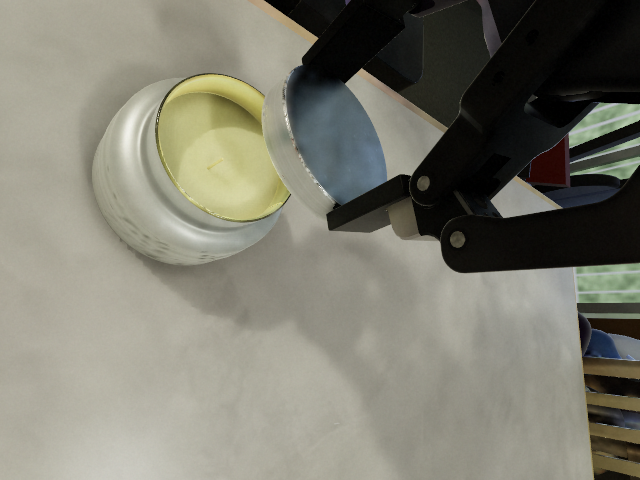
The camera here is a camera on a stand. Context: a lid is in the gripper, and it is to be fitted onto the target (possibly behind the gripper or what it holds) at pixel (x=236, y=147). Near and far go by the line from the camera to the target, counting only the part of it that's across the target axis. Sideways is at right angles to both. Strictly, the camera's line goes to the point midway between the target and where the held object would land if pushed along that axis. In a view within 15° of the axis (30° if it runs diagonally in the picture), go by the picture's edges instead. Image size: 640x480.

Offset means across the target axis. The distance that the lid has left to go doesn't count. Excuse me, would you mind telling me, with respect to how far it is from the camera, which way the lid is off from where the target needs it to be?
Too far from the camera
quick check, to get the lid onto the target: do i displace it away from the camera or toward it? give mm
toward the camera, 27.3 mm
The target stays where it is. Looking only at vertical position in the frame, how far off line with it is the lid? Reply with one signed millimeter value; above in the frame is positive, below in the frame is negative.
-18.8 mm
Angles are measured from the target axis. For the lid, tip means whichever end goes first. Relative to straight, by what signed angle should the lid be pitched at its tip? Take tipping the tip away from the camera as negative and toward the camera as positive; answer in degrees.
-12.6°
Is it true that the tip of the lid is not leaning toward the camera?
No
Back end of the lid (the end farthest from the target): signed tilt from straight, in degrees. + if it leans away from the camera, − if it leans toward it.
12.6°
